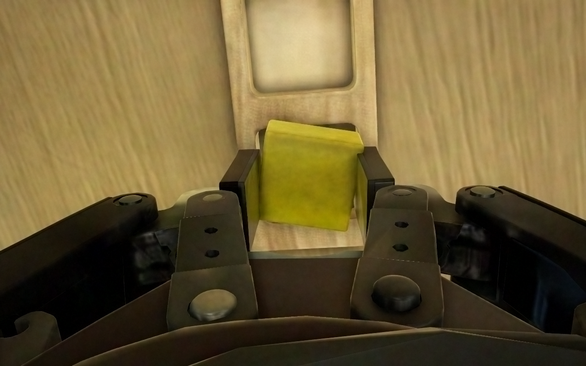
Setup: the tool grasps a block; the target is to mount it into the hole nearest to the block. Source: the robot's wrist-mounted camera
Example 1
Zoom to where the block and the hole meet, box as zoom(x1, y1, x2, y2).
zoom(180, 60, 450, 330)
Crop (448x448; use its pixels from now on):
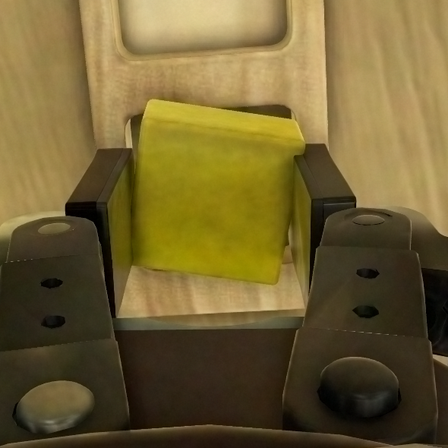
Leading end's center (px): (212, 177)
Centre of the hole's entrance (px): (215, 190)
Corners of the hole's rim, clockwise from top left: (122, 114), (297, 103), (303, 263), (137, 271)
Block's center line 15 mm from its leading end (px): (212, 201)
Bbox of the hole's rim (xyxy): [122, 103, 303, 271]
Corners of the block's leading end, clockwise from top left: (148, 97), (298, 118), (271, 253), (131, 233)
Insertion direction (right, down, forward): [0.04, -0.29, 0.96]
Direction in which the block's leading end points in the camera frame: [0.03, -0.35, 0.94]
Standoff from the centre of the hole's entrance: 16 mm
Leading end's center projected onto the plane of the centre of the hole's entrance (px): (212, 160)
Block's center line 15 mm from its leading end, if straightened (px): (211, 197)
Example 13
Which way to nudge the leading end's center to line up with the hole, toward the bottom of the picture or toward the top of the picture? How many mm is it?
Down, 7 mm
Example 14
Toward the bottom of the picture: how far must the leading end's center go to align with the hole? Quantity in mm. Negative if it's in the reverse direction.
7
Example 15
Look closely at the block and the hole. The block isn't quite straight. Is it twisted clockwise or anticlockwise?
clockwise
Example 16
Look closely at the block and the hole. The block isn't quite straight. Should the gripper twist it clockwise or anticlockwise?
anticlockwise
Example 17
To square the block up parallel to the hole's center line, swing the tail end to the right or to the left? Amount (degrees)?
Left, 0.4°
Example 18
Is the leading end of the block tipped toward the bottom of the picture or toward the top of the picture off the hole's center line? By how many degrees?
Up, 3.6°
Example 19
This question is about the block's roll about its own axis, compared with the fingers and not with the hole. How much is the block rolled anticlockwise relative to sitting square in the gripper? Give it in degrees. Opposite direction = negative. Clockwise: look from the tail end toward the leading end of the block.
-10.0
